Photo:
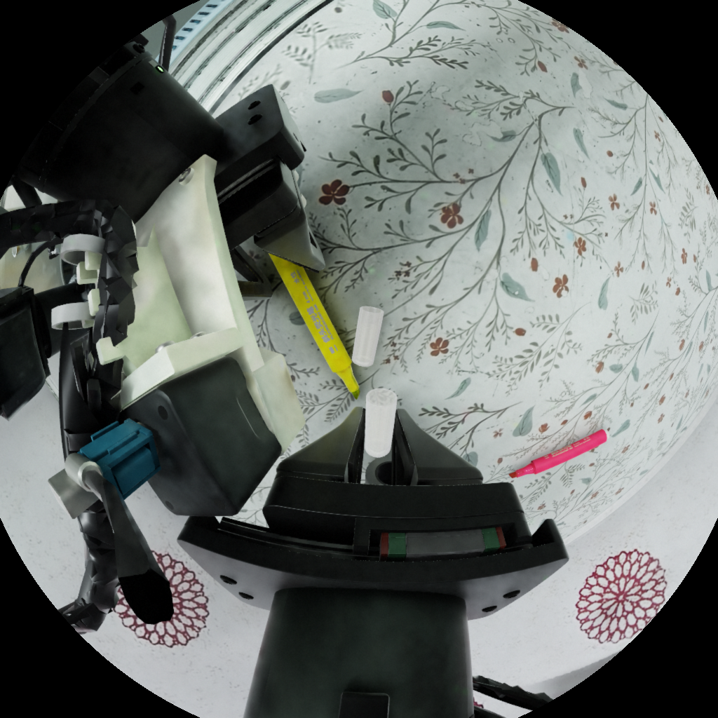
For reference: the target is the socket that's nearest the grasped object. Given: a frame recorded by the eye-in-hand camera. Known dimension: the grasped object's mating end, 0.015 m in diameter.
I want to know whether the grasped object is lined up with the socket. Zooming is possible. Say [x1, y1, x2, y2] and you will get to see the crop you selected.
[290, 320, 460, 490]
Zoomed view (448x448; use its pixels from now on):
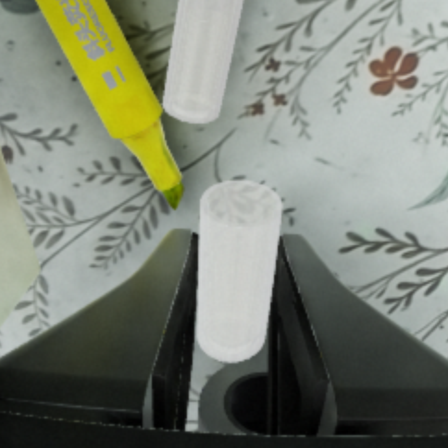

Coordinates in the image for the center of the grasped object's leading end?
(230, 337)

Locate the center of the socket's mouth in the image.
(269, 404)

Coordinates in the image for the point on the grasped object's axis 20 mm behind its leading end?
(236, 269)

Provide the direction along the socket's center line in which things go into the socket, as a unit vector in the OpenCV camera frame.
[-0.02, 0.91, 0.42]

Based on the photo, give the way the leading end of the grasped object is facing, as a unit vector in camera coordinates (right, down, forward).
[-0.01, 0.88, 0.47]

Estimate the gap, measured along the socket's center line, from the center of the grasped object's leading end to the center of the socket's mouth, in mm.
20.9

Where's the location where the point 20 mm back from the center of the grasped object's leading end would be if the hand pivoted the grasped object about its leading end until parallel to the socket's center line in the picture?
(236, 265)

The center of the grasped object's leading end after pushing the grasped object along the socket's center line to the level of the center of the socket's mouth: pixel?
(225, 400)

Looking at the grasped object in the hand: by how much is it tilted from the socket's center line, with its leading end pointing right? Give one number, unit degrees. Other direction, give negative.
0

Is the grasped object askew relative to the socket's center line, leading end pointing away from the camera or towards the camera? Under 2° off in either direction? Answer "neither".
away

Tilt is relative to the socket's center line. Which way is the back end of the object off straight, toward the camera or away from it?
Toward the camera, by 3°.

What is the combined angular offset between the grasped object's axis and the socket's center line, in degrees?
3
